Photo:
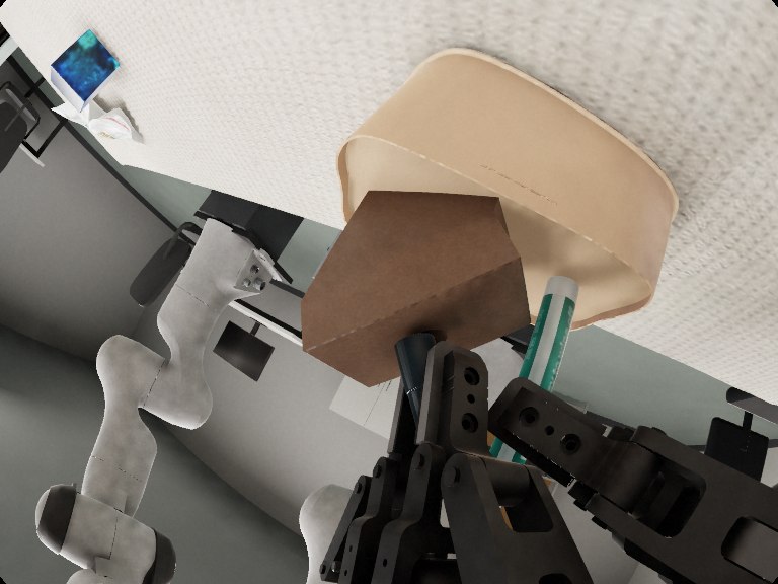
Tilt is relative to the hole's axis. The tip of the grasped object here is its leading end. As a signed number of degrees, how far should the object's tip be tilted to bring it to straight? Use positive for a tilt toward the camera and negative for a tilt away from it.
-7°
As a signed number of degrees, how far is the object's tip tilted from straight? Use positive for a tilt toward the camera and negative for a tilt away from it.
+7°
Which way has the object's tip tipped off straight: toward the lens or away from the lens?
Toward the lens, by 7°.
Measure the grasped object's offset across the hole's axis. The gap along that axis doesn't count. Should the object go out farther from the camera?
Yes
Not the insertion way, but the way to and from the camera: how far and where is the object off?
8 mm too close to the camera
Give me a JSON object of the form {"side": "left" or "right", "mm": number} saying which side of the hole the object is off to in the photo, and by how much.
{"side": "left", "mm": 5}
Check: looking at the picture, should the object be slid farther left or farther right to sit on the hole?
Farther right
